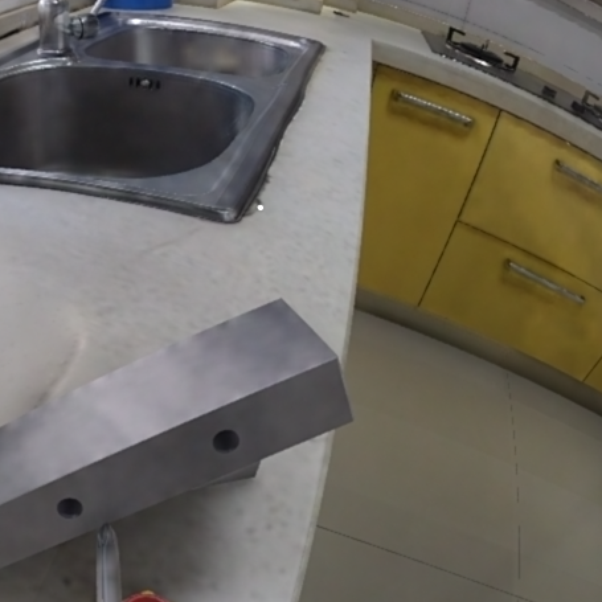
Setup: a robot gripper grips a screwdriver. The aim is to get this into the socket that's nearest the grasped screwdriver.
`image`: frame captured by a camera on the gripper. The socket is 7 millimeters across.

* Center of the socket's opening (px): [69, 508]
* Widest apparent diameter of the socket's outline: 26 px
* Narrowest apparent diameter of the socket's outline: 21 px
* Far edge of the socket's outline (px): [70, 518]
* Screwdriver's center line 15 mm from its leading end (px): [107, 561]
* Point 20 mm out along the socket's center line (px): [68, 560]
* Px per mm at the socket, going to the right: 3.8
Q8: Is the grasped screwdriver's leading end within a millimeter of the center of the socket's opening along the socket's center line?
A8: Yes
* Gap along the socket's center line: 0.5 mm
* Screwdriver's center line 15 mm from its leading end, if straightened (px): [108, 561]
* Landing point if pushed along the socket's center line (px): [106, 522]
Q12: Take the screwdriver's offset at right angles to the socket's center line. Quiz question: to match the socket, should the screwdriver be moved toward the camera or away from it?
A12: Toward it
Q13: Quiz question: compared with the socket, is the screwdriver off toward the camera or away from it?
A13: Away from it
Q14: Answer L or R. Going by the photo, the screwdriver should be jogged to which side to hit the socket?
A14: L
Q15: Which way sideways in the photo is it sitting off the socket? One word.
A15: right
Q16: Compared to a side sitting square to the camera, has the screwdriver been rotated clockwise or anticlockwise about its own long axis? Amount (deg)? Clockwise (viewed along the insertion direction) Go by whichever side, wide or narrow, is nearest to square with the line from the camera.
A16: 26° anticlockwise
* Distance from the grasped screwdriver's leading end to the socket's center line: 10.9 mm
